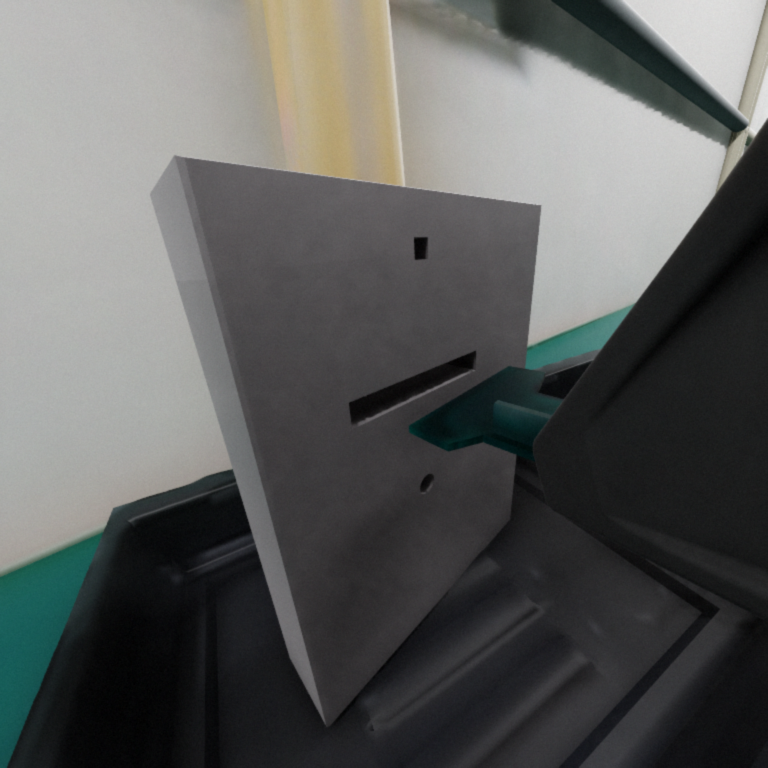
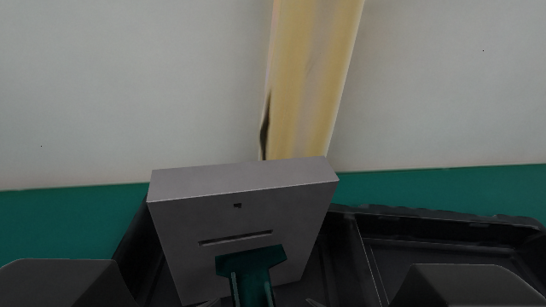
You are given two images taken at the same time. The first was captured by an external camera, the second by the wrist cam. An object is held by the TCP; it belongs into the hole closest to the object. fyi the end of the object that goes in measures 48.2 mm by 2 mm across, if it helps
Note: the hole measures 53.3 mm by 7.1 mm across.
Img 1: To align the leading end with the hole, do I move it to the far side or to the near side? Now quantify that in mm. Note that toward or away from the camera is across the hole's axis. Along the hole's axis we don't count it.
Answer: Near side, 8.3 mm
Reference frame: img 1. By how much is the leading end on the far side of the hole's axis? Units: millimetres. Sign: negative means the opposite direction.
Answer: 8.3
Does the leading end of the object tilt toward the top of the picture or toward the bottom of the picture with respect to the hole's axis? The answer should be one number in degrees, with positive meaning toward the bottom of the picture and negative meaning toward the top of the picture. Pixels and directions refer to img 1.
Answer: -0.6
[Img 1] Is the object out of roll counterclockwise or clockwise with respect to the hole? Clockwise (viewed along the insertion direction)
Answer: Counterclockwise
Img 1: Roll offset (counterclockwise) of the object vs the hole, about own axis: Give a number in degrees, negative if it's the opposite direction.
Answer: 3.1
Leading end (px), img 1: (464, 393)
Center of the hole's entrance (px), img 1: (424, 383)
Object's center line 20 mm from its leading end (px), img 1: (535, 415)
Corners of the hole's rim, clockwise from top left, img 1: (348, 402), (476, 350), (475, 370), (352, 429)
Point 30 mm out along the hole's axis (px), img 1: (528, 413)
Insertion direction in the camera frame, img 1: [-0.67, -0.22, 0.71]
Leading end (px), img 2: (249, 249)
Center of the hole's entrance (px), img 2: (236, 237)
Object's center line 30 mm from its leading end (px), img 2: (257, 295)
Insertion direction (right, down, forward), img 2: [-0.24, -0.63, 0.74]
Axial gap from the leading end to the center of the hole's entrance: 8.5 mm
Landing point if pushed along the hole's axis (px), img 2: (247, 239)
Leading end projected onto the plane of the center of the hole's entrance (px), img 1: (440, 387)
